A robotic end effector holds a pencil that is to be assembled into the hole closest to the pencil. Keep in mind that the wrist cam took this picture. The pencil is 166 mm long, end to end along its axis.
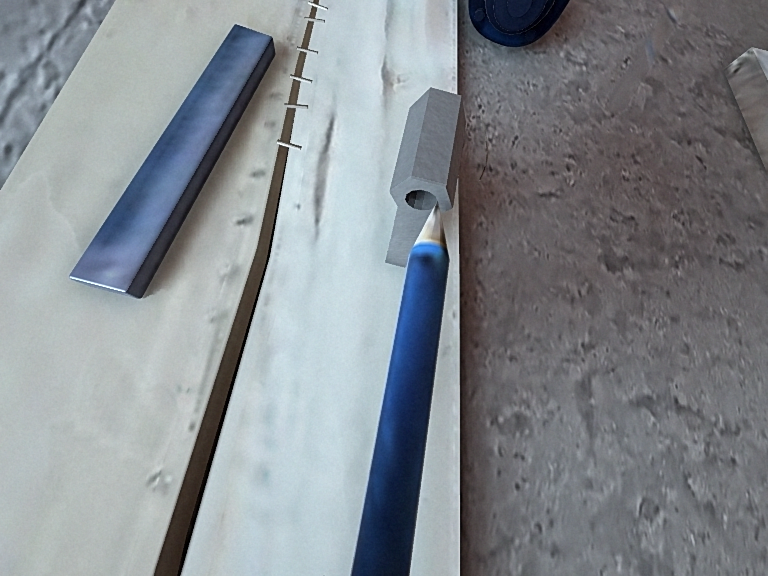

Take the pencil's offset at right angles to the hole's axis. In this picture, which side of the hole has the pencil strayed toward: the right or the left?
It has strayed toward the right.

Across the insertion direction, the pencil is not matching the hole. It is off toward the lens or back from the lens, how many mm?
Toward the lens, 2.9 mm.

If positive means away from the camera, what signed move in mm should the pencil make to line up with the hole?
+2.9 mm

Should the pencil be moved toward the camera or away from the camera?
away from the camera
